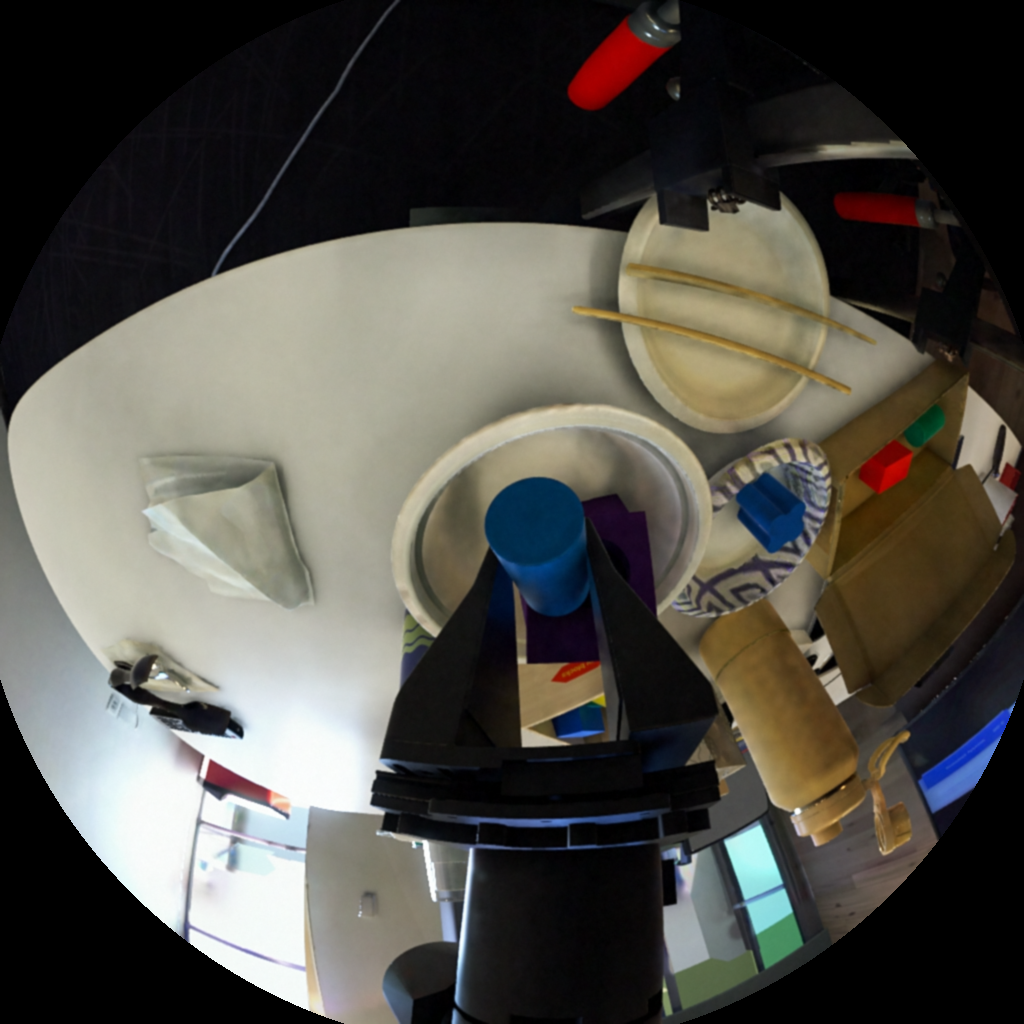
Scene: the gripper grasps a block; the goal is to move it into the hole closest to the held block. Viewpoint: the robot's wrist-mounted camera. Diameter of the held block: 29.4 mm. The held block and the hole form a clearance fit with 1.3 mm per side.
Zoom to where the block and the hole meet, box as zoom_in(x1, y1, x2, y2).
zoom_in(420, 460, 670, 710)
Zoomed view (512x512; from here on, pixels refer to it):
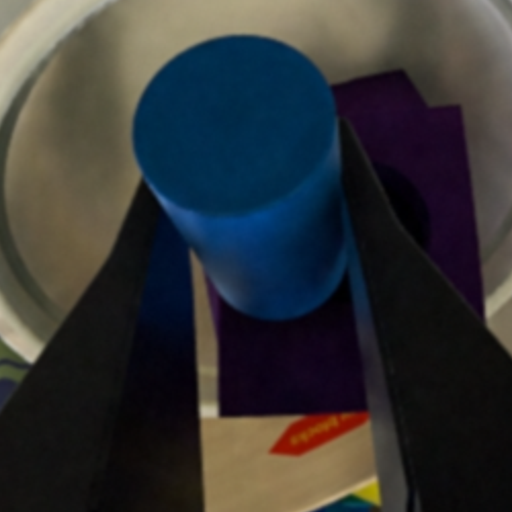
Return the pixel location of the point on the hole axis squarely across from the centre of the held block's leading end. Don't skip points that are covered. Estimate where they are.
[357, 226]
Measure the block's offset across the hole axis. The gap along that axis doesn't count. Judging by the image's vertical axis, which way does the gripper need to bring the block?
Up
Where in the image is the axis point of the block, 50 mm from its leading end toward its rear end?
[241, 147]
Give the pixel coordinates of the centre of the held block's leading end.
[277, 253]
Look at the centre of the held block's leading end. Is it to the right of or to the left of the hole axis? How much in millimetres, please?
Left, 17 mm
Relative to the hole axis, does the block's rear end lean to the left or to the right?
Left
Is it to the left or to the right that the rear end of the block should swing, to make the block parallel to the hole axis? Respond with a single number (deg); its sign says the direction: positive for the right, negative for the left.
2
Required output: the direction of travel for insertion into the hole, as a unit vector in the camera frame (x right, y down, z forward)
[0.19, 0.39, 0.90]
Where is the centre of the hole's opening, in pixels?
[357, 230]
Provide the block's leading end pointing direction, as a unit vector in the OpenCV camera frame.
[0.21, 0.49, 0.84]
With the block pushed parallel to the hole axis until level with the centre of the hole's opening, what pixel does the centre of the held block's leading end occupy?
[278, 256]
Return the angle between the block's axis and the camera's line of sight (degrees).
20°
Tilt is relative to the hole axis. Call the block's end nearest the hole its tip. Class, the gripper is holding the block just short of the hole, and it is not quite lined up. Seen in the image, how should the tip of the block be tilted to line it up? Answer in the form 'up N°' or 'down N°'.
up 7°
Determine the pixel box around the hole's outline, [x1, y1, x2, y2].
[283, 160, 430, 303]
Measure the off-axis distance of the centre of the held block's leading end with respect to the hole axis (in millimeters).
18 mm
